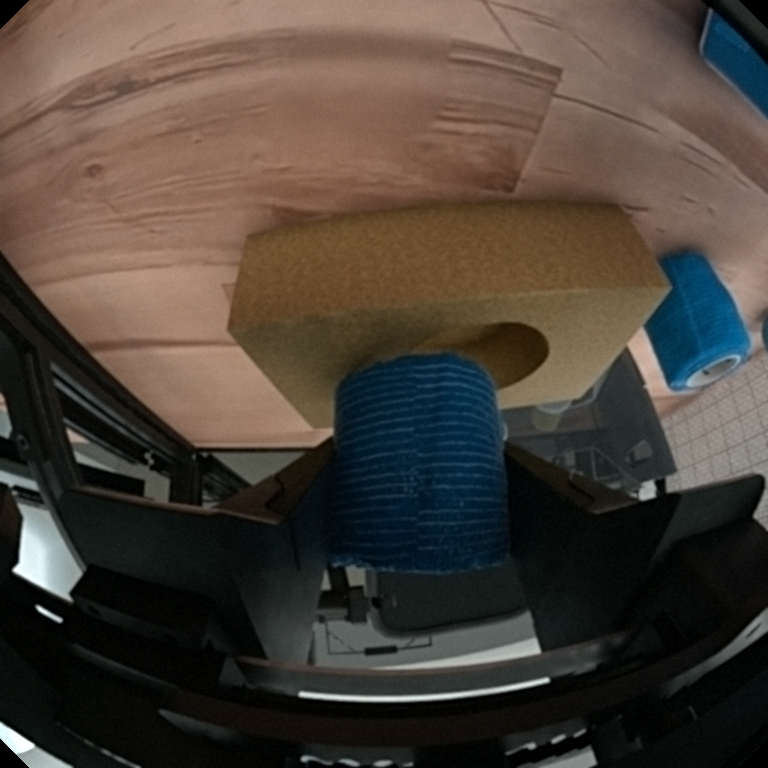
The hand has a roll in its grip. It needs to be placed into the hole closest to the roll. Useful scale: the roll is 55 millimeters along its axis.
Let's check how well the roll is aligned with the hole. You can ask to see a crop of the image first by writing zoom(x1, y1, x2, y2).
zoom(210, 200, 630, 620)
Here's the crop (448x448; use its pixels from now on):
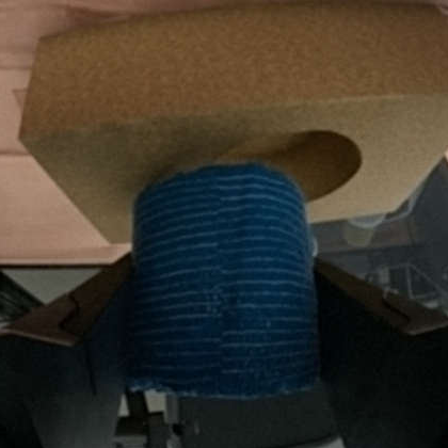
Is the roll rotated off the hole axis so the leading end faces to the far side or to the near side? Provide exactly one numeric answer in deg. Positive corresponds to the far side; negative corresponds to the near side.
1.3
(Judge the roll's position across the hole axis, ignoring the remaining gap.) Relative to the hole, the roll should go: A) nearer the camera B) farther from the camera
B
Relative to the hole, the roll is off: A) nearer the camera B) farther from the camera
A
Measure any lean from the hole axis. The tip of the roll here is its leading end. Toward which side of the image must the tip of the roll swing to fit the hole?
Left
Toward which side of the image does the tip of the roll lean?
Right
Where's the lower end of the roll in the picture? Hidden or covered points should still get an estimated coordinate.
(218, 198)
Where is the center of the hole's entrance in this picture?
(282, 177)
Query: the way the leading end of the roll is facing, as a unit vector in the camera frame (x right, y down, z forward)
[0.00, -0.90, 0.44]
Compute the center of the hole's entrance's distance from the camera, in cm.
12.0 cm
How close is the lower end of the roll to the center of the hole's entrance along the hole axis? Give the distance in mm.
6.0 mm
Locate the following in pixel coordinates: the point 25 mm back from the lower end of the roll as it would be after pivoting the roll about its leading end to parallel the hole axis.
(227, 282)
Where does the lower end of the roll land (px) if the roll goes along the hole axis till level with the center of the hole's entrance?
(215, 180)
